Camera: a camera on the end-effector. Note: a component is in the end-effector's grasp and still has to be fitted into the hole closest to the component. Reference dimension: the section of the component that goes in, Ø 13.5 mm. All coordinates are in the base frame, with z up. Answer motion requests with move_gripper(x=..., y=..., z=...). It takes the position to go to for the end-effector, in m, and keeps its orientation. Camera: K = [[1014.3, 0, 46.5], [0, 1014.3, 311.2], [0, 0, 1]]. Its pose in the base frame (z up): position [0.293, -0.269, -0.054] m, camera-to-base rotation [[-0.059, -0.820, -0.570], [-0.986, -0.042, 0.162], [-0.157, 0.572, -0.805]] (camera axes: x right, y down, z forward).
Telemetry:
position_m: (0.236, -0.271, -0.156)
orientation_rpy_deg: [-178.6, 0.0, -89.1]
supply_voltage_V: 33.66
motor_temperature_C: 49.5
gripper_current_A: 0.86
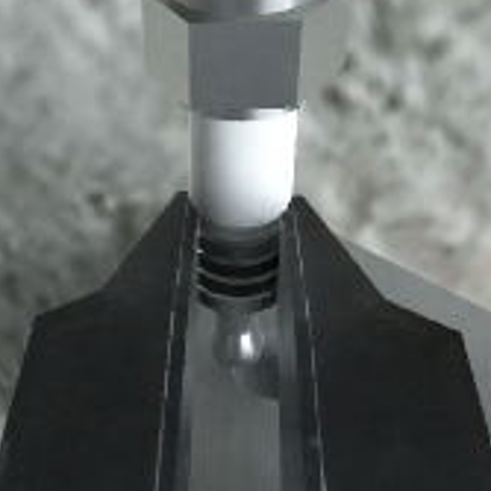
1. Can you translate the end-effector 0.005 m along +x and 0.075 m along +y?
move_gripper(x=0.241, y=-0.196, z=-0.156)
